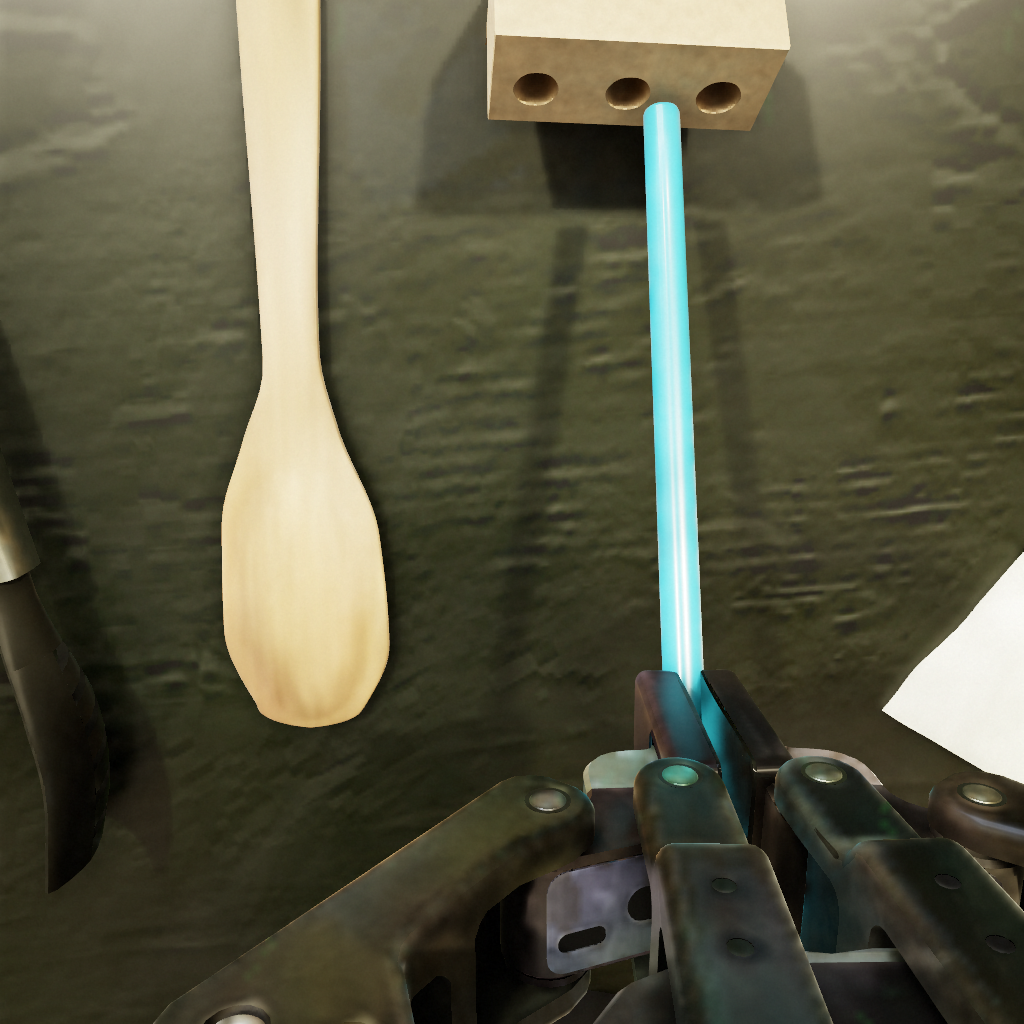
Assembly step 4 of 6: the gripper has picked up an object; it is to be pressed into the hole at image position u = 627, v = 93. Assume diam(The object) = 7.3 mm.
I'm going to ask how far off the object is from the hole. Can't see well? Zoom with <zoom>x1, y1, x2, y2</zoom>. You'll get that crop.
<zoom>520, 70, 750, 300</zoom>
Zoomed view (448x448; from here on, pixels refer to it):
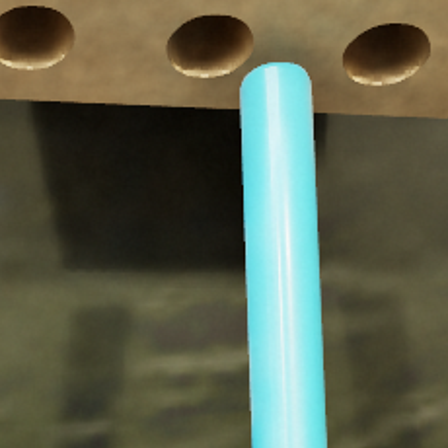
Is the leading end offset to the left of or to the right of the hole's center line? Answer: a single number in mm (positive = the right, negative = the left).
6
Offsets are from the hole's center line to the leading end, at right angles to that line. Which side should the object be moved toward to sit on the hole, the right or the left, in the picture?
left
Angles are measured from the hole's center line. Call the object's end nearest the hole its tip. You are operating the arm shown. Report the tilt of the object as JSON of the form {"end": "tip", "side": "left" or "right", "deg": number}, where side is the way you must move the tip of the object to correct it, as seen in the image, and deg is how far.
{"end": "tip", "side": "left", "deg": 2}
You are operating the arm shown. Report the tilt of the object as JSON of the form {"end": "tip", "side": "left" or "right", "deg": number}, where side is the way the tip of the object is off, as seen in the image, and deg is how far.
{"end": "tip", "side": "right", "deg": 2}
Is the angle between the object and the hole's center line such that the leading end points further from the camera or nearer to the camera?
Nearer
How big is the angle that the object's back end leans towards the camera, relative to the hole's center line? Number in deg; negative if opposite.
-6
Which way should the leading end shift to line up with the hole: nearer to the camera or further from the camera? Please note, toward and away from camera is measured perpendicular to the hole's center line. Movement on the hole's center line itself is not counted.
Nearer
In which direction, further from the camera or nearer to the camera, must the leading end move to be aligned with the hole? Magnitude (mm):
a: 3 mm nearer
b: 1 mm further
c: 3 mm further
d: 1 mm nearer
a
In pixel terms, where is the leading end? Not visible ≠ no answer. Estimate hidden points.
(275, 78)
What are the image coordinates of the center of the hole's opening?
(210, 46)
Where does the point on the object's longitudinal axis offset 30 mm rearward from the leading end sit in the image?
(285, 349)
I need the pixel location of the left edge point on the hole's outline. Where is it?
(165, 52)
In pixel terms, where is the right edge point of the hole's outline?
(254, 40)
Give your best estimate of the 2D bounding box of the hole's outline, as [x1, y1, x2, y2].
[166, 14, 254, 77]
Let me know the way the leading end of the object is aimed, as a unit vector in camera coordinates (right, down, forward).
[-0.01, -0.98, 0.18]
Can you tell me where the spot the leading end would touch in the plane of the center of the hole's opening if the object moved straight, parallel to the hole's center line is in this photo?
(273, 60)
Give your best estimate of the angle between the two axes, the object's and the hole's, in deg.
6 degrees
